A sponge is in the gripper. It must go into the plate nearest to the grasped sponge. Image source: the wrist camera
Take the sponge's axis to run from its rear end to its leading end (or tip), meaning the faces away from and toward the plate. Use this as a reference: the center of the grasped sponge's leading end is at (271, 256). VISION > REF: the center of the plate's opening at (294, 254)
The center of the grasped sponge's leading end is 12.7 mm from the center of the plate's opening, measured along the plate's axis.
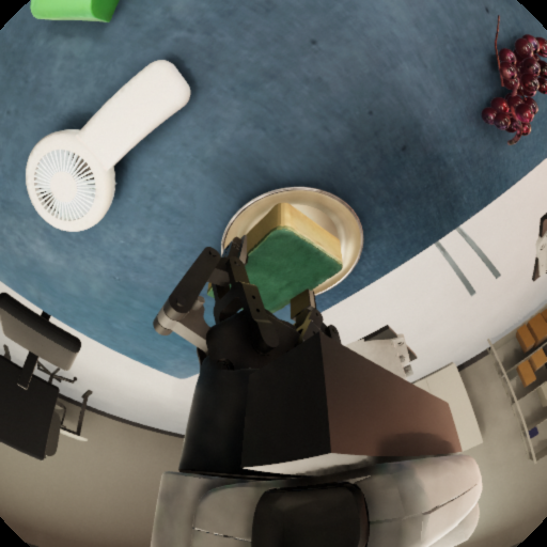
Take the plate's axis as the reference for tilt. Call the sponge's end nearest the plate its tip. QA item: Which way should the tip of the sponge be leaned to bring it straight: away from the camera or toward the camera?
The tip should be leaned 7° away from the camera.
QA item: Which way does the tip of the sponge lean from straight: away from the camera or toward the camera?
The tip leans 7° toward the camera.
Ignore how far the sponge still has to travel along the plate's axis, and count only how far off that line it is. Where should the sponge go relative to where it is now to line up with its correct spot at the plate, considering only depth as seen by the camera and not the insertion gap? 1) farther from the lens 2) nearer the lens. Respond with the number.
1
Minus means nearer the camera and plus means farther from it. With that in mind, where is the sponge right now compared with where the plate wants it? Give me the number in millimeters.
-11.6 mm
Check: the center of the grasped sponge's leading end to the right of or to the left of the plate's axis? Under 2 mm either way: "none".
Left
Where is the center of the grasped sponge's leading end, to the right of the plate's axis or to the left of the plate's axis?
Left
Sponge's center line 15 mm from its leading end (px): (271, 269)
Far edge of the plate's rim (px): (299, 298)
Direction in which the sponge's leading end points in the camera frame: [0.02, -0.79, 0.62]
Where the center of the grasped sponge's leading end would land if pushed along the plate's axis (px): (271, 248)
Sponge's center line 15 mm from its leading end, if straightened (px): (273, 268)
